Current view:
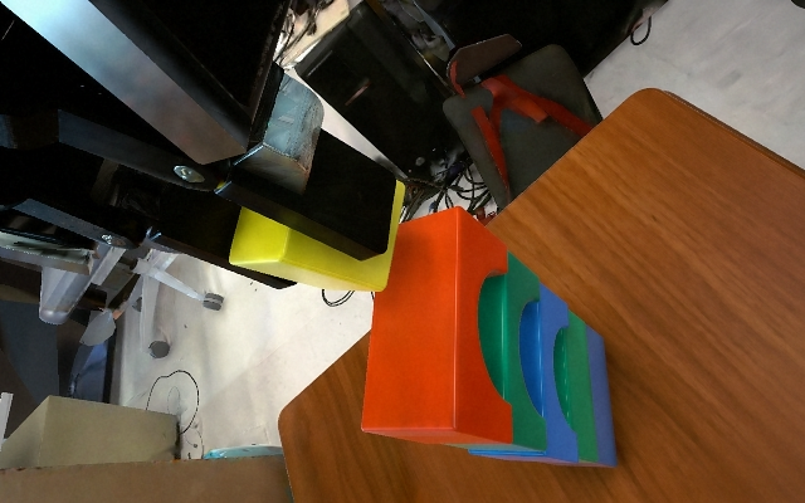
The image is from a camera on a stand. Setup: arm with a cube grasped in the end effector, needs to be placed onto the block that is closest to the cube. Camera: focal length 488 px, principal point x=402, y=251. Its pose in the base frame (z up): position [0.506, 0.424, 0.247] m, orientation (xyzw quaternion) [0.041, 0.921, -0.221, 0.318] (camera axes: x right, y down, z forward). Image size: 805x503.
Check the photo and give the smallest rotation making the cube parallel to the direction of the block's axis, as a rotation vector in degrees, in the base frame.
[5, -9, 0]
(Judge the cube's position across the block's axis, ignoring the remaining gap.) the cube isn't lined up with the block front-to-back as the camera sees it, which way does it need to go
forward, toward the camera
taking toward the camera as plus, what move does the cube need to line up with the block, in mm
+15.2 mm
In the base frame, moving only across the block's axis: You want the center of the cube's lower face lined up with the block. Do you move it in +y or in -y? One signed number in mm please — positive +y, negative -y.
17.7
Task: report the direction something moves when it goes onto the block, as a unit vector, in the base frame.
[0.00, 0.00, -1.00]
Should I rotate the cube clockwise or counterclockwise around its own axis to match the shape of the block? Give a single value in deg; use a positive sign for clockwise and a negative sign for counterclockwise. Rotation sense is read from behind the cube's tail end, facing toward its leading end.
-15
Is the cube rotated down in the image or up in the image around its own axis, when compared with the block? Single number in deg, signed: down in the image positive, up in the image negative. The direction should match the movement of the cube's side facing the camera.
15
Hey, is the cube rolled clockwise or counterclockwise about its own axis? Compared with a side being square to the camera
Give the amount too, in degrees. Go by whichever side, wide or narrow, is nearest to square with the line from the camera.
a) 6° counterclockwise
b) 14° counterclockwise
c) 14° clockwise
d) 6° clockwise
b
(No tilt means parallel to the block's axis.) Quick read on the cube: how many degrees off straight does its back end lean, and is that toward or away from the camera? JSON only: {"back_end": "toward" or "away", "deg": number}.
{"back_end": "away", "deg": 5}
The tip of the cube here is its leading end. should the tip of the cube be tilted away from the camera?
yes
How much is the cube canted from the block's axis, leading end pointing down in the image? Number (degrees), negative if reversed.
-9
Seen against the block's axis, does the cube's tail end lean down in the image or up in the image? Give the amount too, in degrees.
9° down
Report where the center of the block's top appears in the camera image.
x=411, y=313
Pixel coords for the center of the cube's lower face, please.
x=363, y=239
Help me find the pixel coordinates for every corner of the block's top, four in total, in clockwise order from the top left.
x=378, y=228, x=459, y=202, x=456, y=431, x=358, y=432
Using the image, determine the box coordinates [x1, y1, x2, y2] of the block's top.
[358, 202, 459, 432]
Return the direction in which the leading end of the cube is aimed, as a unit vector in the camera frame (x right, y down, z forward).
[0.73, 0.27, 0.63]
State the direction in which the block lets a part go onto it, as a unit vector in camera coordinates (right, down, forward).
[0.60, 0.38, 0.70]
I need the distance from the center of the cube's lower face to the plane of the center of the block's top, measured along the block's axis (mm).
14.3
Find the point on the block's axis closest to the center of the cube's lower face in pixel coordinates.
x=377, y=296
